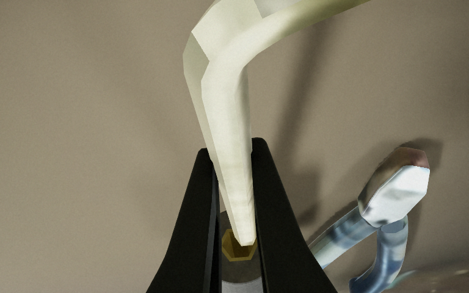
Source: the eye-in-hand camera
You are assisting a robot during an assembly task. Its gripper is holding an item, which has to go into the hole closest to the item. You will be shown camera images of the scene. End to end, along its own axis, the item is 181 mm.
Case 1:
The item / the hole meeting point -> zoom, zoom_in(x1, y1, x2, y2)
zoom_in(190, 170, 290, 270)
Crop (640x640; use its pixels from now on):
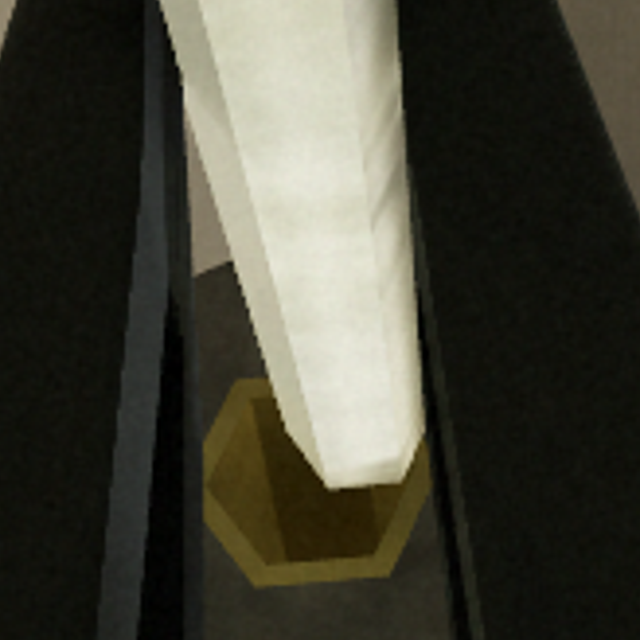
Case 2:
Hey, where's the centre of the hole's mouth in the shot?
(311, 475)
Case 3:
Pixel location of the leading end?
(358, 421)
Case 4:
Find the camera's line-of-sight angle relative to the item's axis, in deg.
9
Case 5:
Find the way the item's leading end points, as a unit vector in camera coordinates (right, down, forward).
[0.05, 0.32, 0.95]
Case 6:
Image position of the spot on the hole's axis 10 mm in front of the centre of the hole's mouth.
(298, 411)
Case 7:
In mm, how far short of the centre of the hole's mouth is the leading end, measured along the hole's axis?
2.4 mm
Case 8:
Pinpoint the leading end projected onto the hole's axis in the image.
(308, 460)
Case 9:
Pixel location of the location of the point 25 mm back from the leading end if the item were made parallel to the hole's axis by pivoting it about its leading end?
(329, 244)
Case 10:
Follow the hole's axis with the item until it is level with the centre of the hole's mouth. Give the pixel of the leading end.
(361, 436)
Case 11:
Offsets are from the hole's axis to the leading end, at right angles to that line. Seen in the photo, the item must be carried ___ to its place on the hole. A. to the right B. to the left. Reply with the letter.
B
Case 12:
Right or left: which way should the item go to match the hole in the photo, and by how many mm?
Left, 3.7 mm
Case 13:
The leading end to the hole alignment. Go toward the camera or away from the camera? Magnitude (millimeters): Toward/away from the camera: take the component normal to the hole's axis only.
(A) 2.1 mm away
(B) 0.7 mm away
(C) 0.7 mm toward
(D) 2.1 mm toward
D
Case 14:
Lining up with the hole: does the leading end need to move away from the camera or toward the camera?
Toward
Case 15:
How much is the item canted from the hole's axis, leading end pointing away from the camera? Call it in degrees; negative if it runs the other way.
16
